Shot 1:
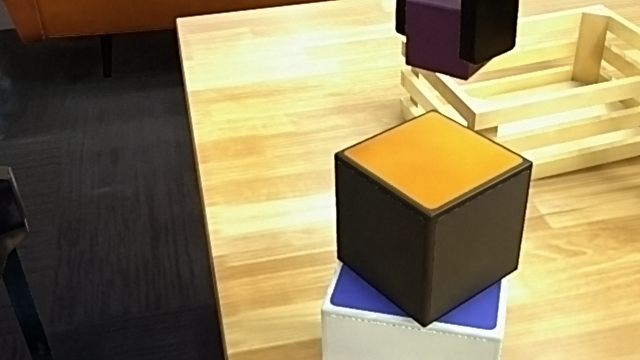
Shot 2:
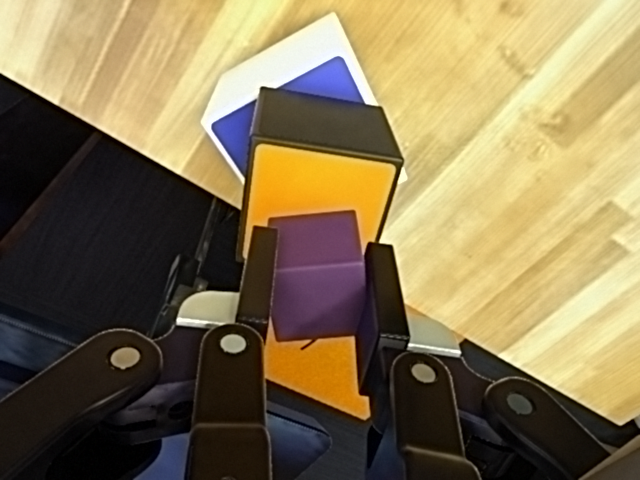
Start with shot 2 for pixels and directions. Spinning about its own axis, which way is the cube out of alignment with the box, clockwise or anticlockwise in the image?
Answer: It's out anticlockwise.
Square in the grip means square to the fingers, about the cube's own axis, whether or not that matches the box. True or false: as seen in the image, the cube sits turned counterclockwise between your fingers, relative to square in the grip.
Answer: True
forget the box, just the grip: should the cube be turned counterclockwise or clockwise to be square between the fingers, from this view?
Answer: clockwise
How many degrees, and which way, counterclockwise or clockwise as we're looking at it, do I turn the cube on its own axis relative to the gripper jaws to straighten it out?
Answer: 16 degrees clockwise
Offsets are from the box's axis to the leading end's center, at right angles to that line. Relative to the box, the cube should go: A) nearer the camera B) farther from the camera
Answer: B
